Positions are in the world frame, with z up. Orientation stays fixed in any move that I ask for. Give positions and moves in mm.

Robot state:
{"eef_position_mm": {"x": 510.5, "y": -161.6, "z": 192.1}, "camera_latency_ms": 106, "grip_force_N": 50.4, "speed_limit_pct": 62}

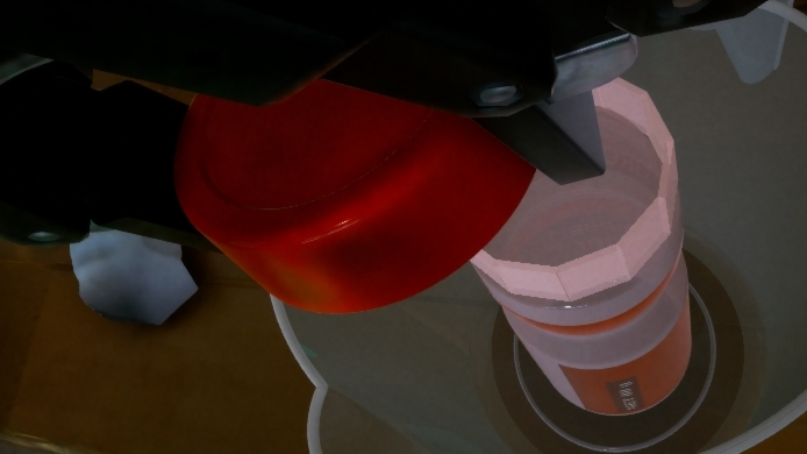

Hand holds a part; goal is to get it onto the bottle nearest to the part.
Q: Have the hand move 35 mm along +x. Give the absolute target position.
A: {"x": 545.5, "y": -161.6, "z": 192.1}
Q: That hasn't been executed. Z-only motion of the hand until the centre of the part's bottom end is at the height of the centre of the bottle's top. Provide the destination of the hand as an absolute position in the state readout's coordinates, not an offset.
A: {"x": 510.5, "y": -161.6, "z": 155.4}
